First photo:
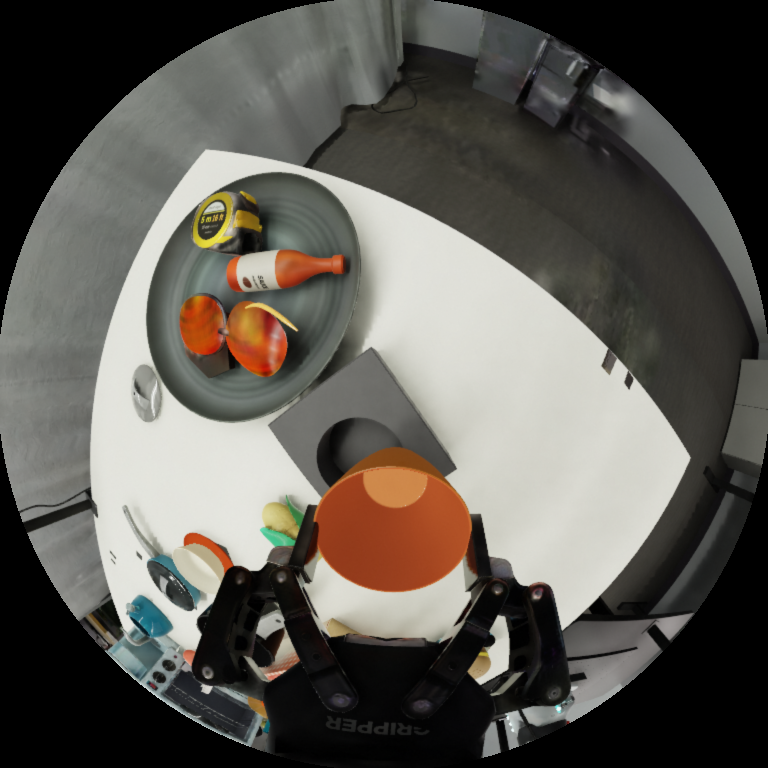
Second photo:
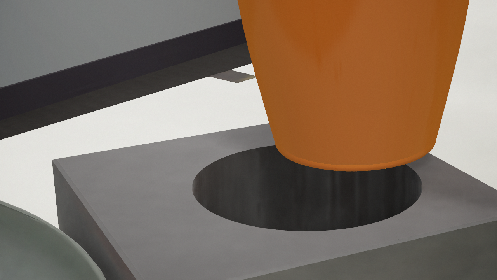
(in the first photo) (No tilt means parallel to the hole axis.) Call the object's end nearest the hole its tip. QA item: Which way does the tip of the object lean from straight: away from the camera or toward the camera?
The tip leans 2° away from the camera.
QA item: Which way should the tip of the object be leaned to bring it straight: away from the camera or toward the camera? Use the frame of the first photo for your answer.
The tip should be leaned 2° toward the camera.
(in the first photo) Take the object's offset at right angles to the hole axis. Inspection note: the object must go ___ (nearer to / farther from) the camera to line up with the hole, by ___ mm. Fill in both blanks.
Nearer to, 6.4 mm
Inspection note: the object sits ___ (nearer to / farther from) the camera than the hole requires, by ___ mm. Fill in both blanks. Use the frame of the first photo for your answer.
Farther from, 6.4 mm
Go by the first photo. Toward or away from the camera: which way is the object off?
Away from the camera
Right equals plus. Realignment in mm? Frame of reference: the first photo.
-28.7 mm
